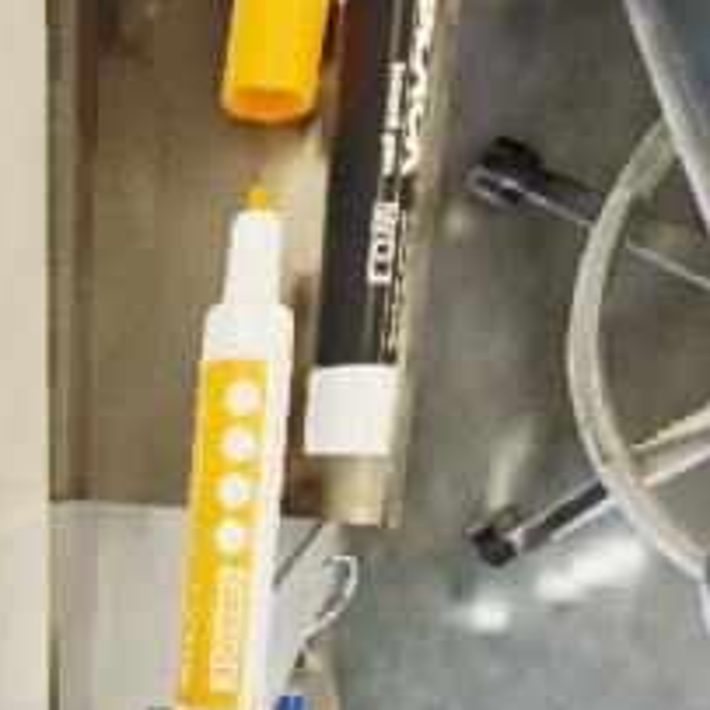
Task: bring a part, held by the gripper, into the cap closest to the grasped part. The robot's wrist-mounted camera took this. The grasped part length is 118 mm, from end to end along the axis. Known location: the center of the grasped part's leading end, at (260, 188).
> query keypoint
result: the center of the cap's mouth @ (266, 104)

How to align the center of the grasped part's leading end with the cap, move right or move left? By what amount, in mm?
1 mm left
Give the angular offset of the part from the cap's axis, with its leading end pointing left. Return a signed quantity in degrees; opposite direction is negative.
3
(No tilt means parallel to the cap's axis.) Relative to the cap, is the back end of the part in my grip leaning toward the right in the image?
Yes
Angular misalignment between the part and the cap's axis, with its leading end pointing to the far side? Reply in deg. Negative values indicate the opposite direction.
13
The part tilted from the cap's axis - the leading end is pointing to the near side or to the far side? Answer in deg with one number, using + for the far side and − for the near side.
13
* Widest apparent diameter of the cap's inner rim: 71 px
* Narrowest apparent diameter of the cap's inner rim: 28 px
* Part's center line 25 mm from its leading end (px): (250, 314)
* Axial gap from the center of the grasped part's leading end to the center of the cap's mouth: 17 mm
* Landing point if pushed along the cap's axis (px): (273, 94)
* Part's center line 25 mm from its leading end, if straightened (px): (242, 321)
